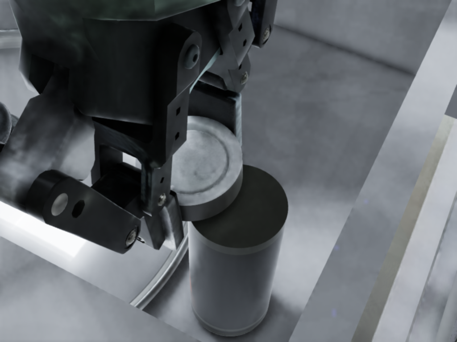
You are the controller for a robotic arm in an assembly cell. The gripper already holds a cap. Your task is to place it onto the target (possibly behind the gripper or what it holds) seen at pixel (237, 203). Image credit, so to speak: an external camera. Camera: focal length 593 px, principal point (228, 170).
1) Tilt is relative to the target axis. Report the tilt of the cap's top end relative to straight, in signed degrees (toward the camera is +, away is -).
+4.5°
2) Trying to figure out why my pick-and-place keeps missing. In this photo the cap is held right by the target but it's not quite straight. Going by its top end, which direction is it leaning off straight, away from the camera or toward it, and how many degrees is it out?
Toward the camera, 4.5°
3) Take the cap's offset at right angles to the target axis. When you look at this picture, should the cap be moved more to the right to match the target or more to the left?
right
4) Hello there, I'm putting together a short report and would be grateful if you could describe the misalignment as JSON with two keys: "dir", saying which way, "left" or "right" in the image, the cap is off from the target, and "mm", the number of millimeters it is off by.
{"dir": "left", "mm": 18.7}
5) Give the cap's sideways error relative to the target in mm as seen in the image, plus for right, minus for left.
-18.7 mm
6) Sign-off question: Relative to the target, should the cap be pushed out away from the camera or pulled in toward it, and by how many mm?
In toward the camera, 7.5 mm
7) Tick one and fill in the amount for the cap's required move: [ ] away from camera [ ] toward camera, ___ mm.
Toward camera, 7.5 mm
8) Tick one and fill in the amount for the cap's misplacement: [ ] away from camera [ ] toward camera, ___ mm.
Away from camera, 7.5 mm
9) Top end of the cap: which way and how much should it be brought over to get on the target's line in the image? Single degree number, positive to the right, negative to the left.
3.7°
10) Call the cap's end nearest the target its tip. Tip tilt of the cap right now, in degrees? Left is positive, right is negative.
-3.7°
